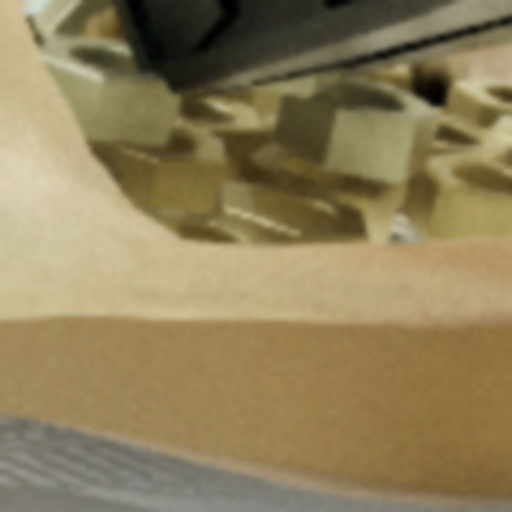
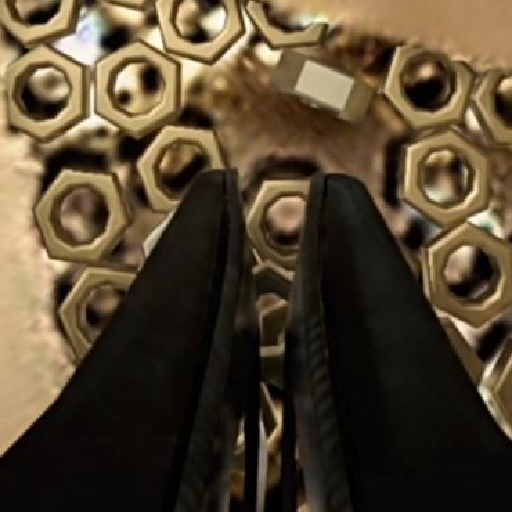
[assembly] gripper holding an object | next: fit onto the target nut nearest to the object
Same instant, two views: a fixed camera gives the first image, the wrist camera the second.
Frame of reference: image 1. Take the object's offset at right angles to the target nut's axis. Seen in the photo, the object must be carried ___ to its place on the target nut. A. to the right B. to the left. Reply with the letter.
A
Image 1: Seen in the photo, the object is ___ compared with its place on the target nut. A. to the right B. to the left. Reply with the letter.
B
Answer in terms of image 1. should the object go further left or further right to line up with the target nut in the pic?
further right
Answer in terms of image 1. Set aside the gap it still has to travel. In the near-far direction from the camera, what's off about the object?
It's too far from the camera.
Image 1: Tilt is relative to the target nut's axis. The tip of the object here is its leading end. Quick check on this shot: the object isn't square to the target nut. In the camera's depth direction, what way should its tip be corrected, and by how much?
Toward the camera, 3°
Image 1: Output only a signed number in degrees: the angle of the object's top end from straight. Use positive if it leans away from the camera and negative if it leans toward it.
-3
